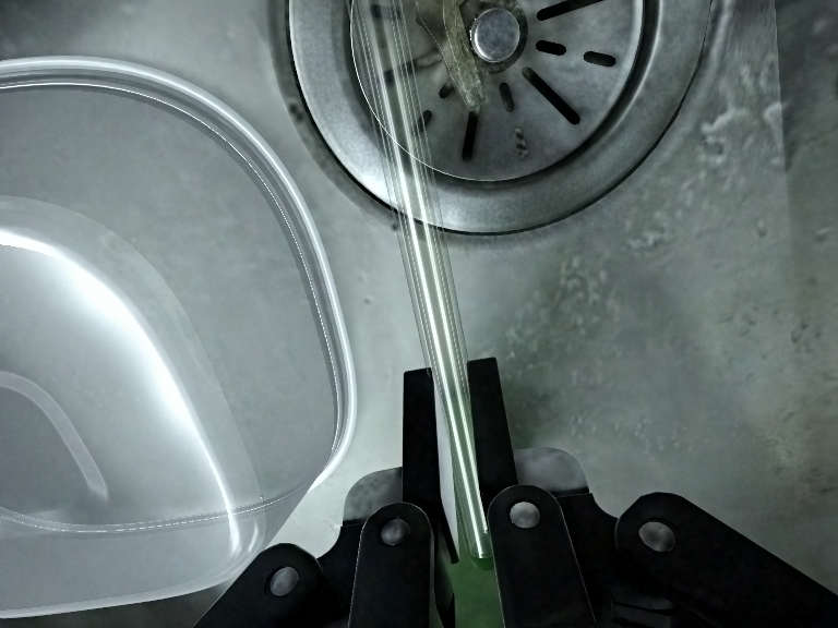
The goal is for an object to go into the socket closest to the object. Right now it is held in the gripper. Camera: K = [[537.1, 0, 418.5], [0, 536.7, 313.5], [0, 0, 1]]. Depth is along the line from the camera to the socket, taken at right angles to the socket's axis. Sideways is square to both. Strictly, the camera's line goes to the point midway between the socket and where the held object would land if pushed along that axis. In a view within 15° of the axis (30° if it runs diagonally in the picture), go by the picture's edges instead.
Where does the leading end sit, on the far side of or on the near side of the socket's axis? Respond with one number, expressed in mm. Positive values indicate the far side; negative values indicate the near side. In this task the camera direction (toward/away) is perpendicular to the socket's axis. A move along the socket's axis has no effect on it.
1
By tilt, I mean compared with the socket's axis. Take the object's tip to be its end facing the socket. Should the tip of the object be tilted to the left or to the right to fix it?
The tip should be tilted to the right.
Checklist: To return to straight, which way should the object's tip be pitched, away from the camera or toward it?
The tip should be pitched 3° away from the camera.
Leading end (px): (483, 544)
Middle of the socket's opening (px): (489, 551)
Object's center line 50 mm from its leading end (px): (449, 374)
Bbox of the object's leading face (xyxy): [465, 530, 502, 558]
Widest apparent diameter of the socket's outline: 41 px
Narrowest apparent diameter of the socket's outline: 33 px
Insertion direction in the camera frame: [0.44, 0.78, 0.44]
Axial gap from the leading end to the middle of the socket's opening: 3 mm
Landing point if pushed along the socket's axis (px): (487, 550)
